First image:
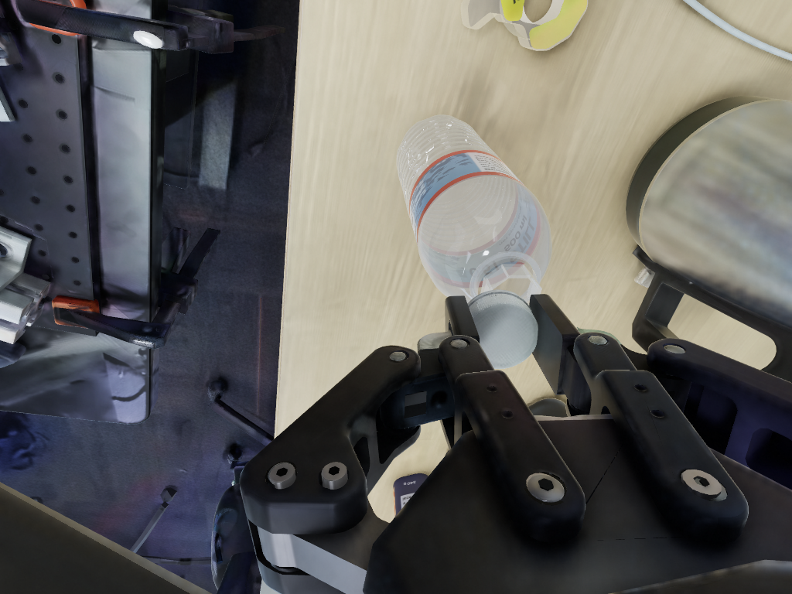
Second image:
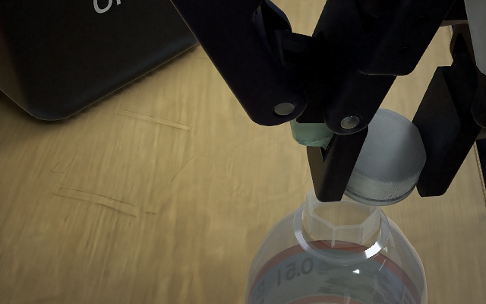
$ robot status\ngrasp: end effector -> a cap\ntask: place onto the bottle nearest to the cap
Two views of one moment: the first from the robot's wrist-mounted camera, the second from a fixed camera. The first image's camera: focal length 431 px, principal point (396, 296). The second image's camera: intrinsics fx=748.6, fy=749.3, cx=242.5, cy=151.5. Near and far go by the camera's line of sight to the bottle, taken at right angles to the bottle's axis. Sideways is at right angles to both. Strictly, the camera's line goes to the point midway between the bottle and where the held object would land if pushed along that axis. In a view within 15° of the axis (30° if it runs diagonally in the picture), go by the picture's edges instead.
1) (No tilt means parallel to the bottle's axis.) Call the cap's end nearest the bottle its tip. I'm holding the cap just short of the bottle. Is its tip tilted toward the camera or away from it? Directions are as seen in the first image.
Away from the camera.

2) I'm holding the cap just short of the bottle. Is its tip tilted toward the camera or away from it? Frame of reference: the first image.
Away from the camera.
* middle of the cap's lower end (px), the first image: (495, 323)
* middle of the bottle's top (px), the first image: (513, 298)
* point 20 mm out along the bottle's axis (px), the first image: (530, 329)
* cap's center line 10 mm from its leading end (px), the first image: (500, 335)
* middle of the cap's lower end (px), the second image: (371, 165)
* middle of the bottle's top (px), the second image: (343, 201)
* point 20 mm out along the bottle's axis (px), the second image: (347, 154)
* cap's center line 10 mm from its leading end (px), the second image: (379, 147)
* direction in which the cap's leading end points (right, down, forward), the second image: [-0.11, 0.56, 0.82]
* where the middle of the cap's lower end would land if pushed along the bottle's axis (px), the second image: (369, 187)
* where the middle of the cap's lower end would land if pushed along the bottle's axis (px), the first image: (489, 309)

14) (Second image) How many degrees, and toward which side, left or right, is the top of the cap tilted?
10 degrees, right

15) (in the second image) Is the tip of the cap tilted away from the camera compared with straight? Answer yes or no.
yes

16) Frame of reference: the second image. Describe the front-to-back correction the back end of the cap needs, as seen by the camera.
Leaning away from the camera

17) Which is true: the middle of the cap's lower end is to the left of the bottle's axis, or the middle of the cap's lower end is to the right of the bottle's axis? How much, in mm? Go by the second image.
7.5 mm right
